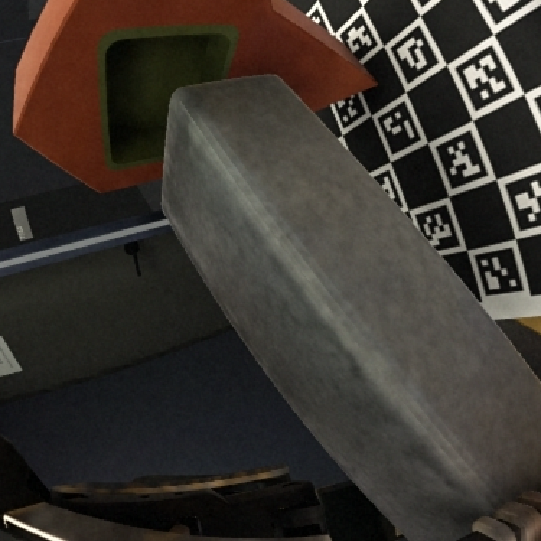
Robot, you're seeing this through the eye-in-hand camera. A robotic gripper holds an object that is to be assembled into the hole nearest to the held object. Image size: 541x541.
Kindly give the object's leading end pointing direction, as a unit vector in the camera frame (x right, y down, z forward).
[-0.59, -0.74, 0.34]
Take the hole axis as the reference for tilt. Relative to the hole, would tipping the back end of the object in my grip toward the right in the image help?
No
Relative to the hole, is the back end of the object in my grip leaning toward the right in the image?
Yes
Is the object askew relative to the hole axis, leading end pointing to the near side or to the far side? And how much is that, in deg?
1 degree to the far side
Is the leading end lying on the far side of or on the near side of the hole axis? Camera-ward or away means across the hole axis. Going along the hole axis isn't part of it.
Far side
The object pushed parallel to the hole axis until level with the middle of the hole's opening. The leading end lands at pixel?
[192, 102]
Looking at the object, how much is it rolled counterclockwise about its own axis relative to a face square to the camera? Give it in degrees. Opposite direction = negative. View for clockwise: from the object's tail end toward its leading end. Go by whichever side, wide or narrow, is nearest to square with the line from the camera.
-32
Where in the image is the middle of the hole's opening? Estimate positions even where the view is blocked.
[163, 105]
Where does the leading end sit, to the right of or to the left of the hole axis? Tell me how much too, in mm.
7.8 mm right
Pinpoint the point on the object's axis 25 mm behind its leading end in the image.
[263, 215]
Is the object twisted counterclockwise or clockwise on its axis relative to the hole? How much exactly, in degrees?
2 degrees clockwise
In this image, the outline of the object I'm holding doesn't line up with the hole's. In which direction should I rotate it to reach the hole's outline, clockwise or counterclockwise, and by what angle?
Counterclockwise, 2°.
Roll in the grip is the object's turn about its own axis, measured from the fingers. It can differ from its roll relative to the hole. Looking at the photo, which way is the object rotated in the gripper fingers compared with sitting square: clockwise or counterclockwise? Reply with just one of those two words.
clockwise
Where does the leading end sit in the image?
[210, 141]
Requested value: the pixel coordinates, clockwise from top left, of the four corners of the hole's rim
[105, 41], [233, 32], [203, 147], [112, 167]
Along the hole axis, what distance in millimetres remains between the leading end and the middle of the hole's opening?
14.8 mm
